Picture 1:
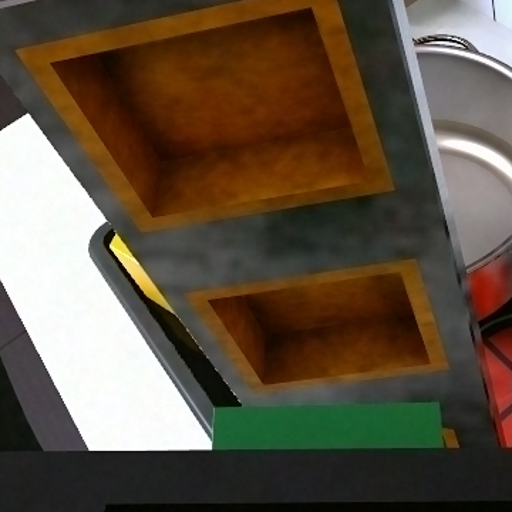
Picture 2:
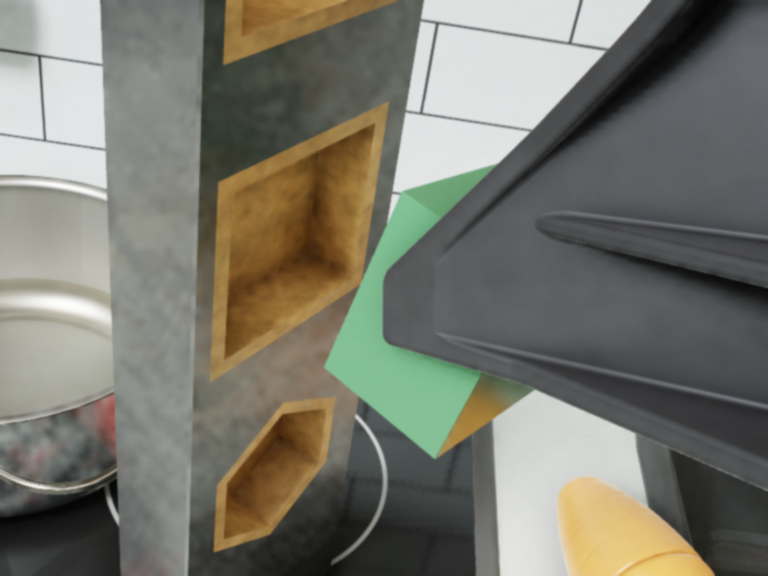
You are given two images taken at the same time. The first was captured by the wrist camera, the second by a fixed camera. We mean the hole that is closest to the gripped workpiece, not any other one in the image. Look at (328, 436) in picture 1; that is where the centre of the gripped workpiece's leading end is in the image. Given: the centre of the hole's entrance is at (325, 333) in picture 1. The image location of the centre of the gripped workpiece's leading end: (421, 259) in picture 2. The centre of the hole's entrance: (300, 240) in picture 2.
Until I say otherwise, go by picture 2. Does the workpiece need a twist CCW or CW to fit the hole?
It needs a 12° twist CCW.
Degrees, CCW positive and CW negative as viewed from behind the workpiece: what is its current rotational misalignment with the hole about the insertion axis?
-12°
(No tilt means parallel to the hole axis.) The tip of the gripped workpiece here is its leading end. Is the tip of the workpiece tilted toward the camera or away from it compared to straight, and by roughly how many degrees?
Toward the camera, 4°
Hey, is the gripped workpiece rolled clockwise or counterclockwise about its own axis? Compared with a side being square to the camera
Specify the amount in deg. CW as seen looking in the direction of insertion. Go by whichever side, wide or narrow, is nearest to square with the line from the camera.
counterclockwise, 29 degrees
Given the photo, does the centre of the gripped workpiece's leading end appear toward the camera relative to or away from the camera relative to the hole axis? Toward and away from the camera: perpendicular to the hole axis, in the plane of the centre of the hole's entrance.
toward
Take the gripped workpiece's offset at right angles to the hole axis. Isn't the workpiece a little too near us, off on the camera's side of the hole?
Yes
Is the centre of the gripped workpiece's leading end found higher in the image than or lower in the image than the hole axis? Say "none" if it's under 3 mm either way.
higher
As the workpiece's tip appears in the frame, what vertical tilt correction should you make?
Tip tilted down
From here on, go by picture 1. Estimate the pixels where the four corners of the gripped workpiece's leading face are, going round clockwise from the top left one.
(213, 407), (439, 401), (424, 460), (237, 464)
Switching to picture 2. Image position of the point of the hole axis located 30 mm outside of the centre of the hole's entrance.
(421, 312)
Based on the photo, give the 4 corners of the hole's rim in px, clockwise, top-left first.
(232, 192), (375, 122), (352, 277), (224, 360)
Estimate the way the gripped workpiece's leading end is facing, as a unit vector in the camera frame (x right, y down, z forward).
[-0.74, -0.57, 0.36]
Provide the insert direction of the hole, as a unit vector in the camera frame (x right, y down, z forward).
[-0.78, -0.46, 0.43]
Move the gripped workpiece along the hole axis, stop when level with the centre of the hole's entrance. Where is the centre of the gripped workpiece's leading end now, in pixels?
(312, 198)
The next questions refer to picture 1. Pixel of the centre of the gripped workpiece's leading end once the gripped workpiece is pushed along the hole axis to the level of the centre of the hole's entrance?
(325, 311)
